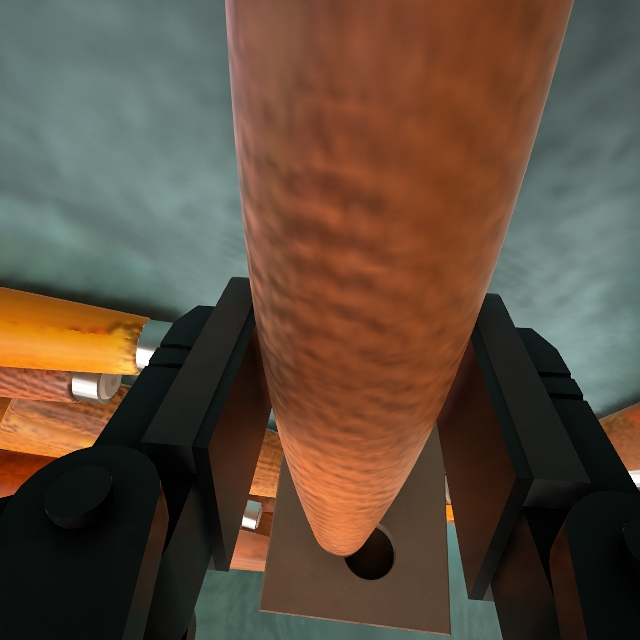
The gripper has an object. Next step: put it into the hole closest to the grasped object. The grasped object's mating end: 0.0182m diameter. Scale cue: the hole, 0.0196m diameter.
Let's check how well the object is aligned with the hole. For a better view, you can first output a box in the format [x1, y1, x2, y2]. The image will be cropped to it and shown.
[220, 450, 390, 620]
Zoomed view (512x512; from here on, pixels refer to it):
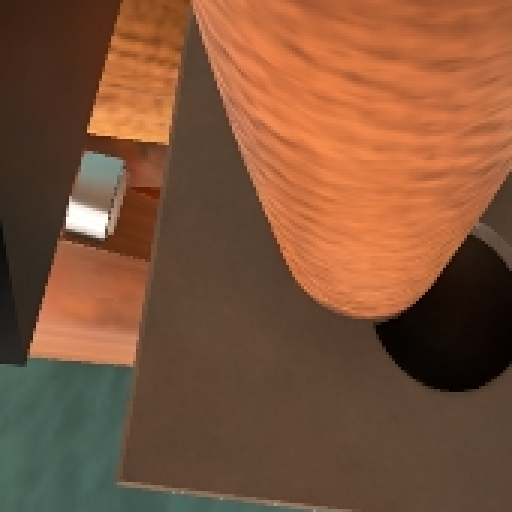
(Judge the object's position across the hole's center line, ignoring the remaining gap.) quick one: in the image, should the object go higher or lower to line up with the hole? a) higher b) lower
b
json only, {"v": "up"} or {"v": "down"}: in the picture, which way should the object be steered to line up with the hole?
{"v": "down"}
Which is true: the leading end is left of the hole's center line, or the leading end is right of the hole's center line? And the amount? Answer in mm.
left, 11 mm
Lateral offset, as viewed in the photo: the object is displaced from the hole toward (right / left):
Left
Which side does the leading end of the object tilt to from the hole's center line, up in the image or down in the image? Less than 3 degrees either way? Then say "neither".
down
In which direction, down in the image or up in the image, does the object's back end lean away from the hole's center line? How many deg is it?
up, 3.6 degrees
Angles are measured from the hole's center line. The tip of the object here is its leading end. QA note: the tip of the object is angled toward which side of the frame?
Left
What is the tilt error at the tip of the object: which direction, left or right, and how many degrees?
Left, 2.0°
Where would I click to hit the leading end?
(362, 248)
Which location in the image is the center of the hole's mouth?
(450, 299)
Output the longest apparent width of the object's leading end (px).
151 px
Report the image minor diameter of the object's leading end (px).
139 px
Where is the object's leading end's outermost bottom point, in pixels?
(363, 326)
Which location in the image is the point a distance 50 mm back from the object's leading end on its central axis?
(374, 124)
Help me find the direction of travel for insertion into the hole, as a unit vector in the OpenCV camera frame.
[0.05, 0.55, 0.84]
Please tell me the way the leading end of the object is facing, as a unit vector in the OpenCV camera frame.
[0.01, 0.60, 0.80]
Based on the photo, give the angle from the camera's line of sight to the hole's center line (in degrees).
7.3 degrees
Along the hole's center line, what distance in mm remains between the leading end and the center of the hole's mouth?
Unclear from nearly end-on: roughly 1 to 21 mm. A side view would help.
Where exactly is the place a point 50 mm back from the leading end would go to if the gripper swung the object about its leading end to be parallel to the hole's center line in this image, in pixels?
(356, 160)
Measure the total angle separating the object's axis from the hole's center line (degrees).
4.1 degrees
